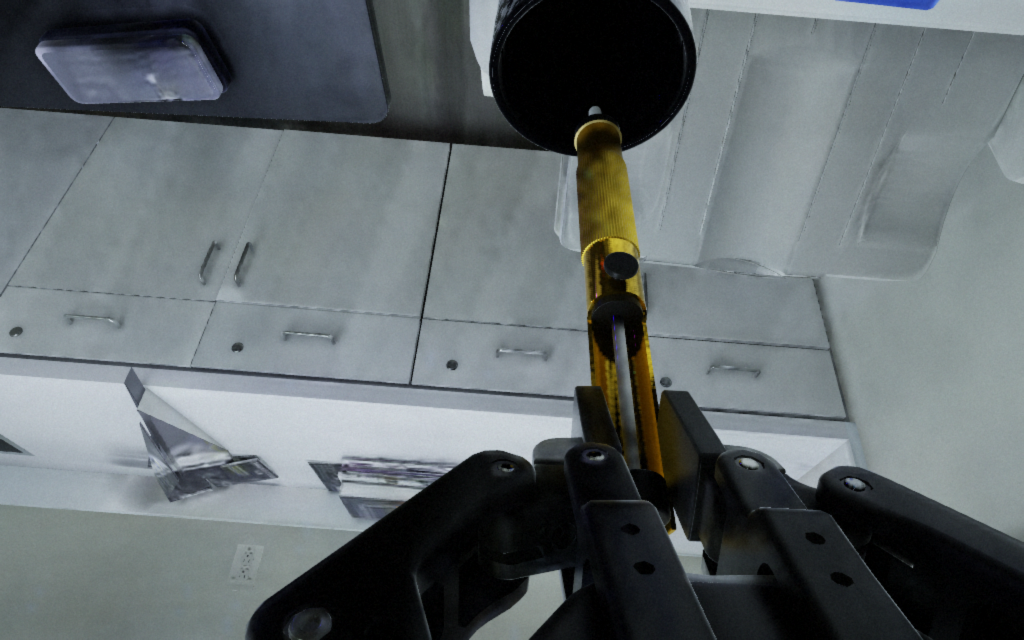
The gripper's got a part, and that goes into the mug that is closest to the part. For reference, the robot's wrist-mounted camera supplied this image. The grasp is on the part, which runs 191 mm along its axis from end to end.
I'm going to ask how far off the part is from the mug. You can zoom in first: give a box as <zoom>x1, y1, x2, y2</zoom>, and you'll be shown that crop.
<zoom>400, 0, 740, 340</zoom>
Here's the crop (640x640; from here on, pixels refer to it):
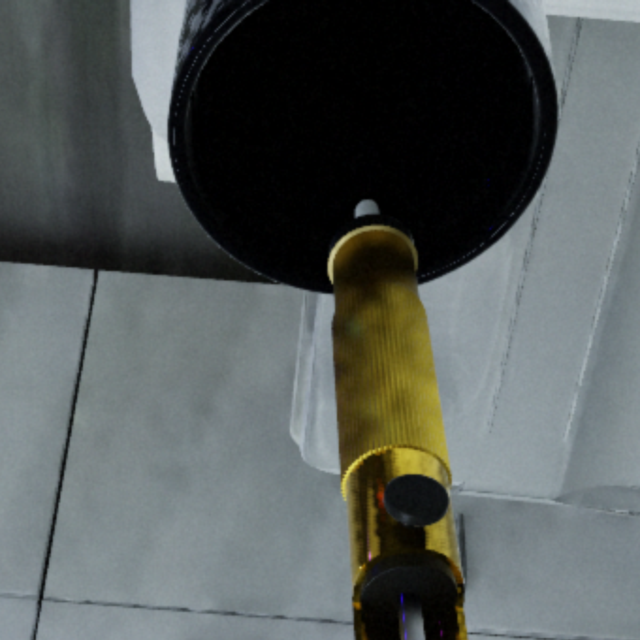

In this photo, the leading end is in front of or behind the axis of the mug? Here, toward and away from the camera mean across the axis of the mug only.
behind

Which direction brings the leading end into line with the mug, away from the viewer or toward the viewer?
toward

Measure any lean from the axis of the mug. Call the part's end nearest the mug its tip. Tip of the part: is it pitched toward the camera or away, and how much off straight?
Away, 8°

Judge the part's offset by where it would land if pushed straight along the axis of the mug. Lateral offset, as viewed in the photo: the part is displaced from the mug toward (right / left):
Right

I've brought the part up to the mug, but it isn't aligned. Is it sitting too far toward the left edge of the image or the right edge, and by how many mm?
The right edge, 2.0 mm

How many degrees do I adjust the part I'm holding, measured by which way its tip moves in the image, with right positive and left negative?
3°
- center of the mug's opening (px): (358, 150)
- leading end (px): (366, 209)
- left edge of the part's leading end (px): (355, 210)
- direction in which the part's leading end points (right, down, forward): [0.03, -0.75, 0.66]
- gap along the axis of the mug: 1.6 mm
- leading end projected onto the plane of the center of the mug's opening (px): (366, 205)
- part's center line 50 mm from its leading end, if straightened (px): (366, 361)
